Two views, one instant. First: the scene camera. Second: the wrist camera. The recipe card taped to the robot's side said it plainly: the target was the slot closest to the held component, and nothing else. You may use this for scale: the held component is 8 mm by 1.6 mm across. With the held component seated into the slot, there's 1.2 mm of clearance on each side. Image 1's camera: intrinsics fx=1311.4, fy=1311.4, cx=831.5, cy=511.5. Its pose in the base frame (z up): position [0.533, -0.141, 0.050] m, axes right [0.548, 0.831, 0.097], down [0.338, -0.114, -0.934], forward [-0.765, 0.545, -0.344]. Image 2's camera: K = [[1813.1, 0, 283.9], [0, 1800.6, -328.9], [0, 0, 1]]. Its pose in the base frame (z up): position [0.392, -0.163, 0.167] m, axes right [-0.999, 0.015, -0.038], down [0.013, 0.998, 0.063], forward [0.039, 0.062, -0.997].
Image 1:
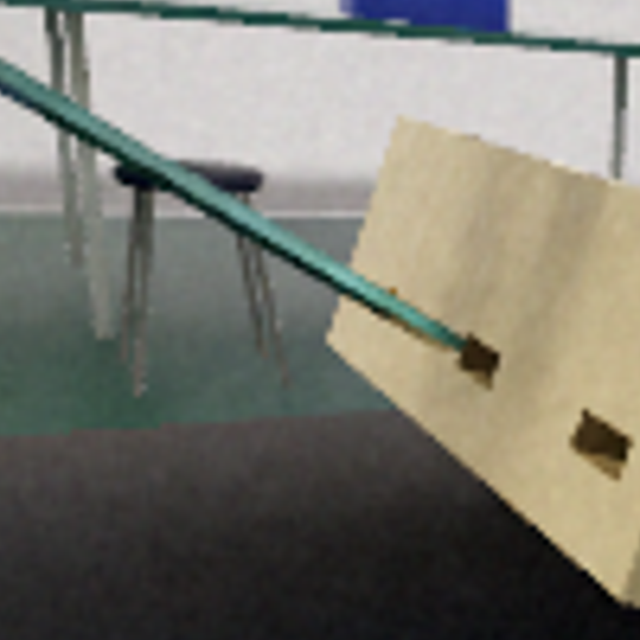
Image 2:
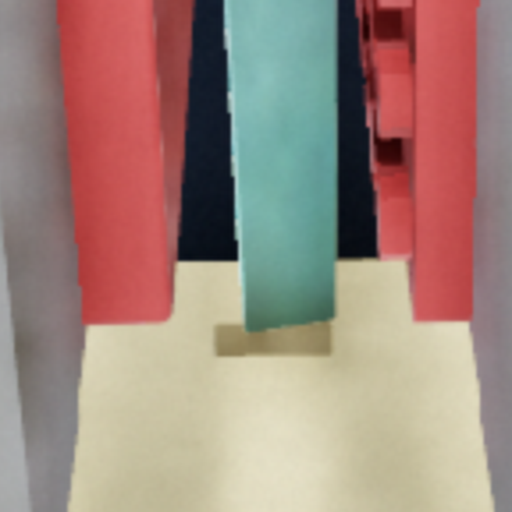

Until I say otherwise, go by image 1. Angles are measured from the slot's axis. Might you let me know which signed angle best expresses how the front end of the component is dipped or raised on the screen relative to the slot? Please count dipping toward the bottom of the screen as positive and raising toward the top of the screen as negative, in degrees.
+15°

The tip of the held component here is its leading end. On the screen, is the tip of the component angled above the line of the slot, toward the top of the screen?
No

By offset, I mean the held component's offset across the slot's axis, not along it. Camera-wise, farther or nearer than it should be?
Farther

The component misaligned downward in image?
No
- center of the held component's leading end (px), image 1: (450, 344)
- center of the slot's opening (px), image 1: (477, 360)
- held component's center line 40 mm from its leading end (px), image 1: (65, 114)
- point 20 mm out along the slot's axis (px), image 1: (287, 307)
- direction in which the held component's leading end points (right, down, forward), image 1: [0.65, 0.42, 0.63]
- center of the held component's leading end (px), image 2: (289, 319)
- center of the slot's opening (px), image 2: (272, 339)
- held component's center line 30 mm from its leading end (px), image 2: (282, 89)
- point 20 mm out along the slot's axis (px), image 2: (265, 150)
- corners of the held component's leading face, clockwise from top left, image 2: (241, 318), (333, 304), (336, 320), (244, 334)
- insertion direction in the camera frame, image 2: [0.03, 0.93, 0.37]
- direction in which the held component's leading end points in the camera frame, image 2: [0.02, 0.80, 0.60]
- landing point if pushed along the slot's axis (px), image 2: (290, 344)
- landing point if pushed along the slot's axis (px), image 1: (474, 351)

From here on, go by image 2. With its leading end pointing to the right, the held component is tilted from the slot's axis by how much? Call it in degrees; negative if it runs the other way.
0
